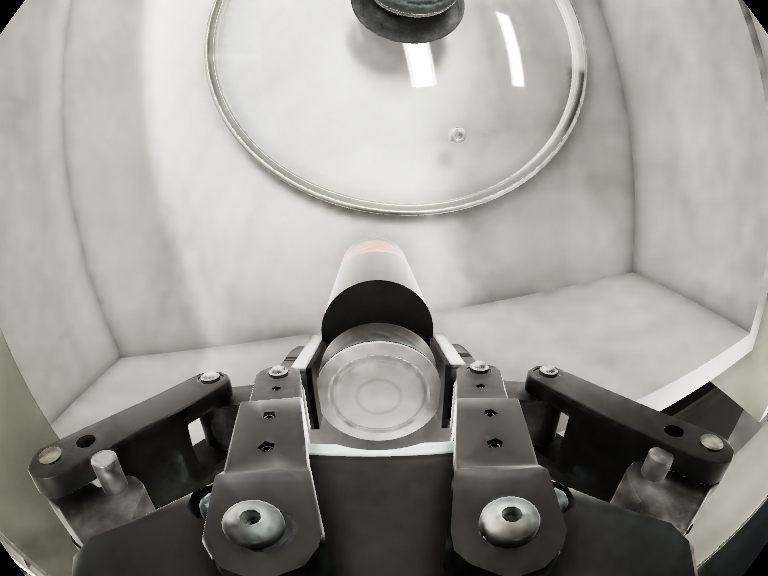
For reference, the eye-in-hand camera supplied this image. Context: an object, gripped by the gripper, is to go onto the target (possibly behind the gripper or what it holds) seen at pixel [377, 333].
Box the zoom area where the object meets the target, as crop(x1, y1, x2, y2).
crop(260, 240, 480, 460)
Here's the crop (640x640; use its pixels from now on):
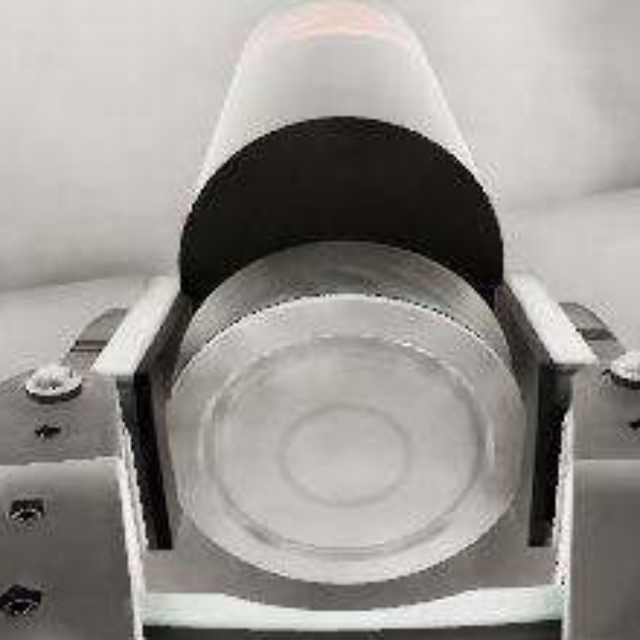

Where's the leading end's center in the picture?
[344, 391]

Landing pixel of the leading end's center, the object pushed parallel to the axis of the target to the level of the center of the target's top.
[342, 353]

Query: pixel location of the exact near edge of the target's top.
[334, 114]

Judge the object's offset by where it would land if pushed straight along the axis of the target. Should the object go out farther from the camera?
No

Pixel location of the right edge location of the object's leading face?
[511, 381]

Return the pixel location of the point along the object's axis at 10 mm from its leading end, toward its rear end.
[345, 442]

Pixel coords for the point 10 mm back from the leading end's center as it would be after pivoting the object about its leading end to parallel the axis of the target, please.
[346, 442]

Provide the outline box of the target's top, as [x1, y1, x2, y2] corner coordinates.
[178, 116, 505, 407]

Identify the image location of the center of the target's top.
[342, 273]

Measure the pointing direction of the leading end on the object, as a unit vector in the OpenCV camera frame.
[-0.03, -0.33, 0.94]

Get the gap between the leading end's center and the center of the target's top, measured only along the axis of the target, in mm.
8
